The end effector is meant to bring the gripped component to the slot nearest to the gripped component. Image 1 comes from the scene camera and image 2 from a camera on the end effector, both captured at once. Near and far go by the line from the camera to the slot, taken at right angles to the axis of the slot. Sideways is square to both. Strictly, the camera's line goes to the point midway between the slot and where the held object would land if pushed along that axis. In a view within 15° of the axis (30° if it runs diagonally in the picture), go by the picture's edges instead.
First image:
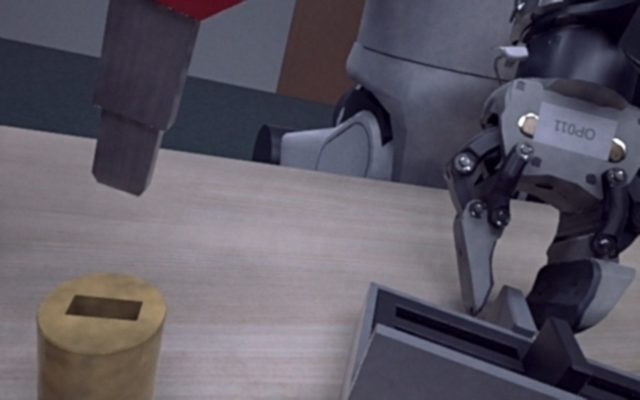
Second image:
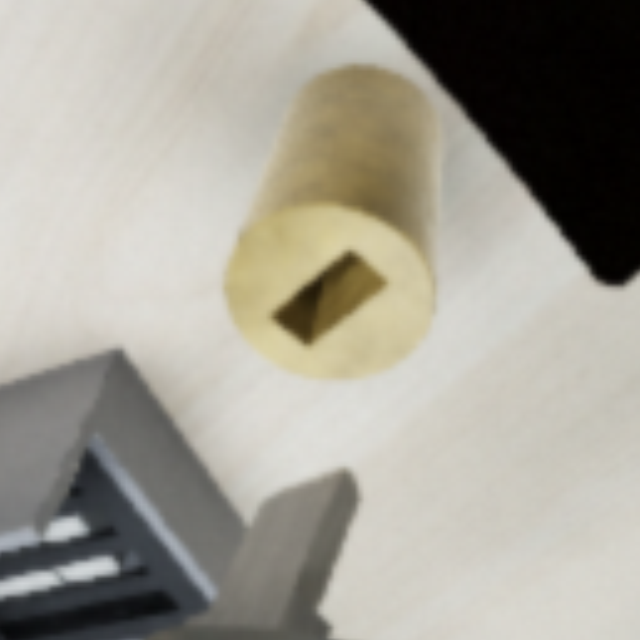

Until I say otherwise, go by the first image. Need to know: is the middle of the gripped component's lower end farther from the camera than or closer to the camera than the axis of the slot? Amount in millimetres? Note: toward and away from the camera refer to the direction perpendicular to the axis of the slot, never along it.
farther, 3.8 mm
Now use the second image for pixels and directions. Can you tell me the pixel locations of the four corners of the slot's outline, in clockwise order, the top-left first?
(268, 316), (350, 247), (390, 283), (307, 348)
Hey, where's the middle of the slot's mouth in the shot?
(327, 300)
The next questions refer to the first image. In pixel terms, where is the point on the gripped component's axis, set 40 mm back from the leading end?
(155, 17)
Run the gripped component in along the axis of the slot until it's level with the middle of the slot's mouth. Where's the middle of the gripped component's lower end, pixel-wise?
(110, 297)
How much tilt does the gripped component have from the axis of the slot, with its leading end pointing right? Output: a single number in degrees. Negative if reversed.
-5.5
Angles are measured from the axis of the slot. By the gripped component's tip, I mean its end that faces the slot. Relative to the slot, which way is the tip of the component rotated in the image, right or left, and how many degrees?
Left, 5.5 degrees
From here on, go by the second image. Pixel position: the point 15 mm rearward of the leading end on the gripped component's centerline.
(273, 584)
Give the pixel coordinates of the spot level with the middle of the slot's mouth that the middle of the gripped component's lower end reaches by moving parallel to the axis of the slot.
(347, 318)
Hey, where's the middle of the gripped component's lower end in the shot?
(318, 481)
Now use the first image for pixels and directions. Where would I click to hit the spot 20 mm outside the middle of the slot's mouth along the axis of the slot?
(110, 241)
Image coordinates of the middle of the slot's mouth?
(105, 307)
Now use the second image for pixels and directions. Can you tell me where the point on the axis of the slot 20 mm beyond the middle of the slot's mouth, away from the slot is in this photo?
(308, 391)
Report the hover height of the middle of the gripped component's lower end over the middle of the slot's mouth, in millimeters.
32.0 mm
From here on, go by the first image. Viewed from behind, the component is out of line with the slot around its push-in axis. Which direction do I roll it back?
Counterclockwise
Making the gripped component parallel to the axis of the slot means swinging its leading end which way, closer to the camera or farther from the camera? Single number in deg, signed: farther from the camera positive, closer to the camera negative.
-8.6
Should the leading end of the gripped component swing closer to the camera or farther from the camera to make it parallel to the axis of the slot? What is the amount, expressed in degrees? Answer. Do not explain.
closer, 8.6°
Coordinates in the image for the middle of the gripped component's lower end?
(119, 188)
